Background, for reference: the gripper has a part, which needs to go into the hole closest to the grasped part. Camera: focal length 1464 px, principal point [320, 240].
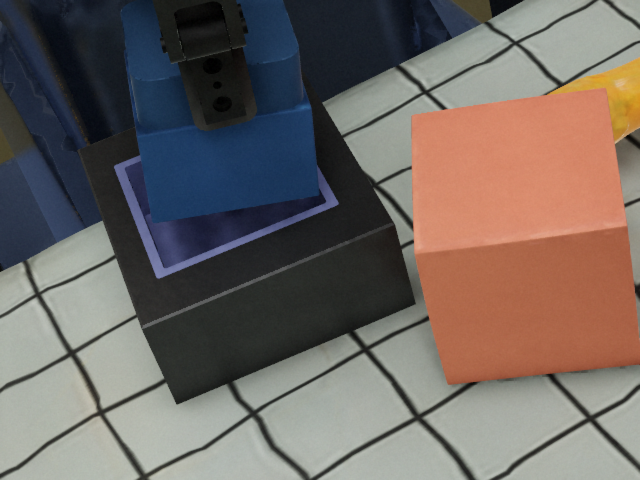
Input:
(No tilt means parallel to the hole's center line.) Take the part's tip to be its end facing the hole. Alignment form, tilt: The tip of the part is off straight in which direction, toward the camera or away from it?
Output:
The tip is off straight by 4.2° toward the camera.
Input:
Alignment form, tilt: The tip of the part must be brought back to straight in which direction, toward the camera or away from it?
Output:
The tip must be brought back 4.2° away from the camera.
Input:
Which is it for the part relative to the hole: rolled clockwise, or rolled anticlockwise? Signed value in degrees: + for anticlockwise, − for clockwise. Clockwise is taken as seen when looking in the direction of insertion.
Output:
-8.0
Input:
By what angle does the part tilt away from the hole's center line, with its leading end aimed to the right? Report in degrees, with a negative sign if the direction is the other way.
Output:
-9.8
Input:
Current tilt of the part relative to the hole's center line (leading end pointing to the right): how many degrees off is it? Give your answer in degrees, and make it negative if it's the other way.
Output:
-9.8
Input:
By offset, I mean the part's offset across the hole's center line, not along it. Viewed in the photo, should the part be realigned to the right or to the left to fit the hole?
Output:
Left
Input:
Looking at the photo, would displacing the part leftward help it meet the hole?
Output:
Yes
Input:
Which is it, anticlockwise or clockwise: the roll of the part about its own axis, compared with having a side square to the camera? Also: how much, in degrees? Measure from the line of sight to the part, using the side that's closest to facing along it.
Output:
3.0° anticlockwise
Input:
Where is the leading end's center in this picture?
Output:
[225, 163]
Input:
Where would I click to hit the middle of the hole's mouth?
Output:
[221, 184]
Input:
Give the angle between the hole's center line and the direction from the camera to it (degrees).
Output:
50.2
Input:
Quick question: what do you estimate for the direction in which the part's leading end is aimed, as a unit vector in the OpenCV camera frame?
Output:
[0.07, 0.79, 0.61]
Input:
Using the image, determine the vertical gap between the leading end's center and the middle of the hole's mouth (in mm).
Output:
9.6
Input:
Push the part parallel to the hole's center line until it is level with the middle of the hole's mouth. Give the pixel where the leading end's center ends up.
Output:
[232, 181]
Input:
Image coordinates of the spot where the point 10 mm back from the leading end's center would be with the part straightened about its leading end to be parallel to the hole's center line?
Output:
[218, 143]
